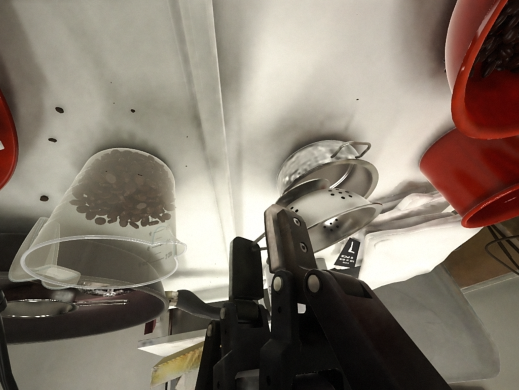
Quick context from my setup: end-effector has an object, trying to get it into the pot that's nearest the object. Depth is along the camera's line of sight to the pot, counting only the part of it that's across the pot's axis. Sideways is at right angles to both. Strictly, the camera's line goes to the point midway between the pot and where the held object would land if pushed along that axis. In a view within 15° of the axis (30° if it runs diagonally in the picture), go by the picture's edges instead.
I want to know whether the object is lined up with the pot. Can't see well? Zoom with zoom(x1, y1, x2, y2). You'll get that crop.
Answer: zoom(120, 40, 380, 300)
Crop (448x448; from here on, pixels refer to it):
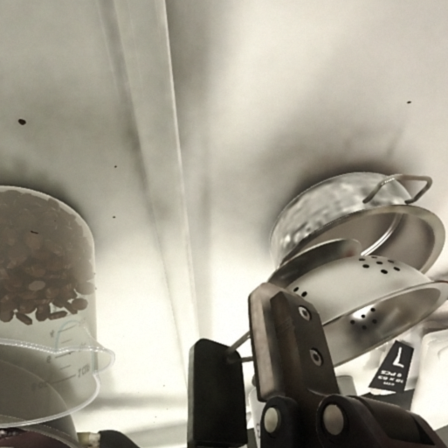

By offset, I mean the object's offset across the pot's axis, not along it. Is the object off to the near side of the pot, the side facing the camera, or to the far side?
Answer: near

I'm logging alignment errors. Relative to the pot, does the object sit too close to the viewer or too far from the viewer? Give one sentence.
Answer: It sits too close to the viewer.

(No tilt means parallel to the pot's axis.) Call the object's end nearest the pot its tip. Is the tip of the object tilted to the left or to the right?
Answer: The tip is tilted to the left.

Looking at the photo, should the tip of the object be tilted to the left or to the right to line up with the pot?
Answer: To the right.

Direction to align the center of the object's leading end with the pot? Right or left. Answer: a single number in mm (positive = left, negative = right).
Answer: -22.5

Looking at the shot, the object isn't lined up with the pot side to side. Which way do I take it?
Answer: Right

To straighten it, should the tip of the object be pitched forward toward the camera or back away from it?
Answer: The tip should be pitched back away from the camera.

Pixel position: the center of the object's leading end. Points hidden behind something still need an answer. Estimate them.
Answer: [311, 272]

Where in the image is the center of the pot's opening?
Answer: [357, 271]

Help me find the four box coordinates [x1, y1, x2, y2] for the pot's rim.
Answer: [281, 212, 436, 313]

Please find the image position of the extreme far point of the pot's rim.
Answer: [368, 304]

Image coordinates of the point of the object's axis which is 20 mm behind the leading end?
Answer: [330, 305]

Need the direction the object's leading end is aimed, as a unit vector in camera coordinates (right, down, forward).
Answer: [-0.37, -0.80, 0.47]

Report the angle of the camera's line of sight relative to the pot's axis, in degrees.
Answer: 59

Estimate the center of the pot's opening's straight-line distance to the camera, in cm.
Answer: 22.1 cm

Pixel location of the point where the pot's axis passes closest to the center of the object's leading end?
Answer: [361, 281]

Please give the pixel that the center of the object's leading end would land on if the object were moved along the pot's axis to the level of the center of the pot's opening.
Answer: [307, 262]
